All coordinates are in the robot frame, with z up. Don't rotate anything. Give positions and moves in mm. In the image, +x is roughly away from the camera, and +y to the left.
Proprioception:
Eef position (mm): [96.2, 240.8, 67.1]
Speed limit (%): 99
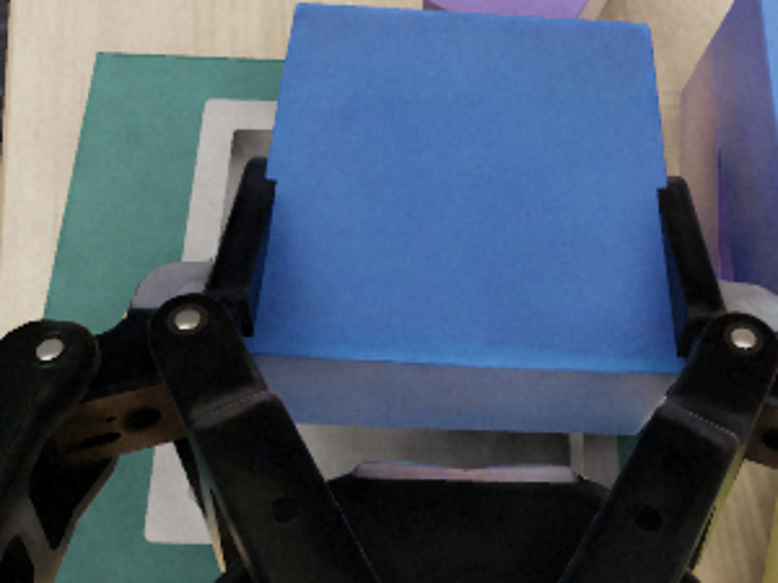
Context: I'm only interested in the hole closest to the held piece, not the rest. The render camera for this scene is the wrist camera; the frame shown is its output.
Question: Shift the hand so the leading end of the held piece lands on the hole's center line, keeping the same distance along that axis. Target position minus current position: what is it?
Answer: [-9.3, 13.2, 0.0]
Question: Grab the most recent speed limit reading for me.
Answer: 99%
